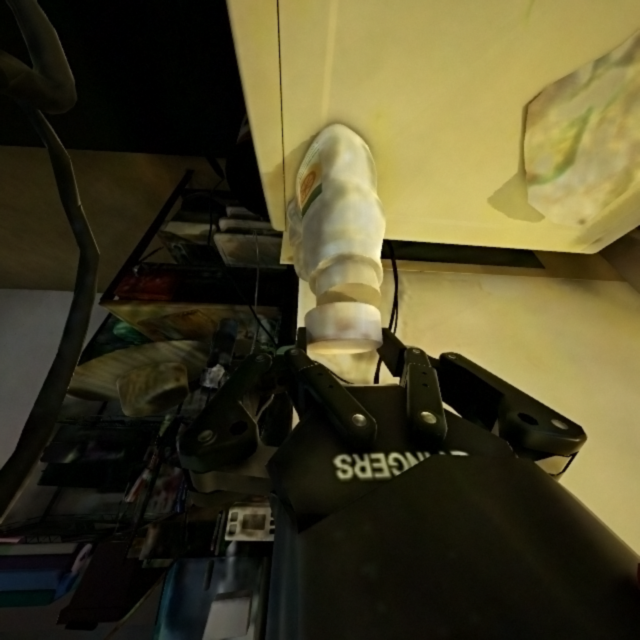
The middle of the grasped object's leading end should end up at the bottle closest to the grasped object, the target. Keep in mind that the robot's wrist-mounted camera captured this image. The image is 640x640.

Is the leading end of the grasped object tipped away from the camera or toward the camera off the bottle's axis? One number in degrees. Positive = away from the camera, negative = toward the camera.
-12

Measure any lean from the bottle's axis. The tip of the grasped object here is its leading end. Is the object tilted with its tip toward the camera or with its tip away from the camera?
It's tilted 12° with its tip toward the camera.

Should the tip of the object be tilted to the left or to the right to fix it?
The tip should be tilted to the left.

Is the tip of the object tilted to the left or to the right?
The tip is tilted to the right.

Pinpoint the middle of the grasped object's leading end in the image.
(341, 316)

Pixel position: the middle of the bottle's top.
(348, 304)

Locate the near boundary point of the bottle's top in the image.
(346, 282)

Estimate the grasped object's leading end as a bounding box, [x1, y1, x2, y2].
[304, 300, 379, 327]

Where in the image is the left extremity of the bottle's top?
(316, 308)

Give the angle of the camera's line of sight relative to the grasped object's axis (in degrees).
70°

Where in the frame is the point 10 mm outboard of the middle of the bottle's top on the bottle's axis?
(349, 314)

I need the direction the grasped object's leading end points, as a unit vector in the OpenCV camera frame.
[-0.02, -0.94, 0.33]

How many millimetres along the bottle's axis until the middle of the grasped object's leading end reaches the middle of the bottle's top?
11.4 mm

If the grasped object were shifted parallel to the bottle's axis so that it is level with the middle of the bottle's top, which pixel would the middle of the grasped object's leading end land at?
(340, 305)
